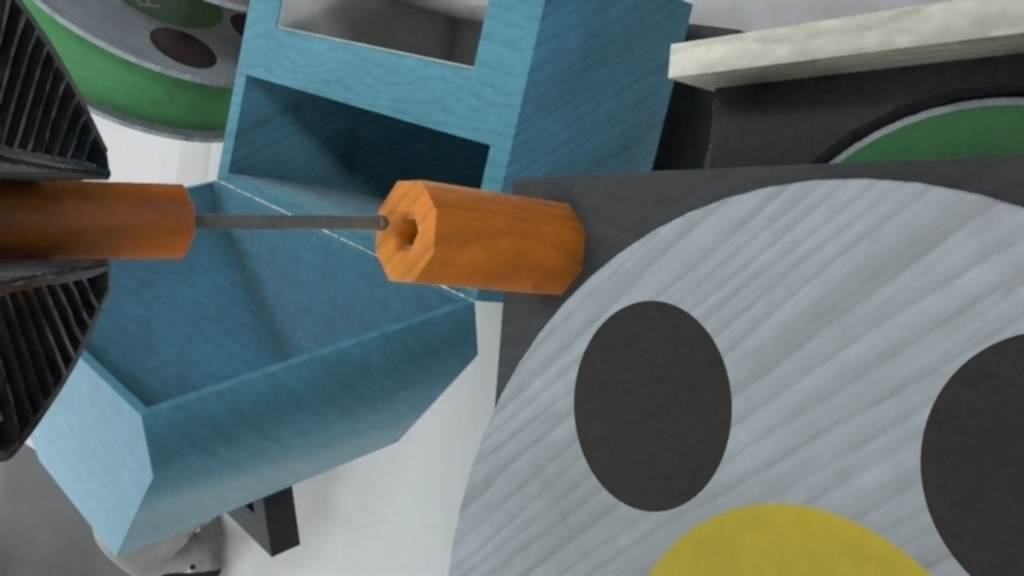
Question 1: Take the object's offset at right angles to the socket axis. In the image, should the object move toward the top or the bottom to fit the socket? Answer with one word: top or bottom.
bottom

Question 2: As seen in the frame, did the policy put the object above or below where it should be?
Above

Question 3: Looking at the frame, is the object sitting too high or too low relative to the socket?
Too high

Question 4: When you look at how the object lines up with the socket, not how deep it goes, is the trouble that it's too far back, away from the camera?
Yes

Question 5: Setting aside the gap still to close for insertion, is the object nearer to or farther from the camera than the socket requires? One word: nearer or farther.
farther

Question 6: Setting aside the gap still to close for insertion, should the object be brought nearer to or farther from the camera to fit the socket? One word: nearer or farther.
nearer

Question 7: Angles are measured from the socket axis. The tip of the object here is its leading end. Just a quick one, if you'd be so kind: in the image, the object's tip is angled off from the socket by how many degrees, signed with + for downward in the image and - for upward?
-5.5°

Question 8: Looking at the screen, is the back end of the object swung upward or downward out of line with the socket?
downward

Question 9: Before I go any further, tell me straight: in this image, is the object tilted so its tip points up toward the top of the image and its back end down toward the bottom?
Yes
